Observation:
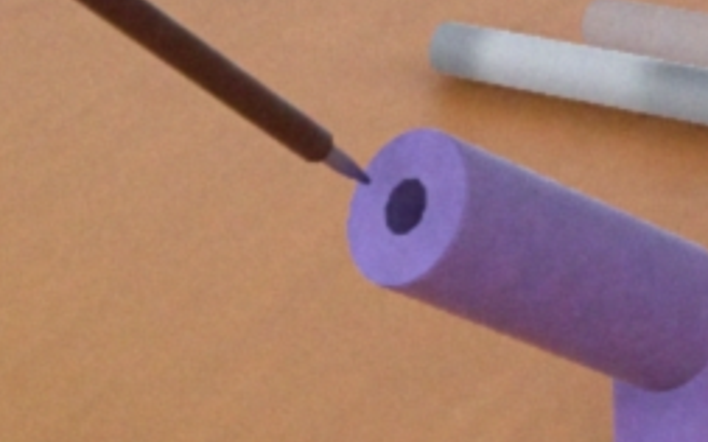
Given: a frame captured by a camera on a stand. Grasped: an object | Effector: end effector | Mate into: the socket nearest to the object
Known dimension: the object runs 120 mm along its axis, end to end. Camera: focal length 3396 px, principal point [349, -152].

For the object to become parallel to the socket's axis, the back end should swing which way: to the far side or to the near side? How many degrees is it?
Far side, 16°
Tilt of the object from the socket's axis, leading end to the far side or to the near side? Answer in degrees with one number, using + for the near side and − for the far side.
-16
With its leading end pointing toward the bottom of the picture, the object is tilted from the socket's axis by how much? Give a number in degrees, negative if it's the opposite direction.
7
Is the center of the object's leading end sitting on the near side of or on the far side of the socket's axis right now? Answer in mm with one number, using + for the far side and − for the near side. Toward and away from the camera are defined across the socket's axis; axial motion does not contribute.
2
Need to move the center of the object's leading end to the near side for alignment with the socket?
Yes
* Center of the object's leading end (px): [370, 183]
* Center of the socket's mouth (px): [405, 206]
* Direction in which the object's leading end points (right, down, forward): [0.45, 0.40, 0.80]
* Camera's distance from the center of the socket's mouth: 35.2 cm
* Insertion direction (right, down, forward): [0.70, 0.35, 0.62]
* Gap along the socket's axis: 4 mm
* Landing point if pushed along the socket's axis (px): [396, 194]
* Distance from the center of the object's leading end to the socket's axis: 2 mm
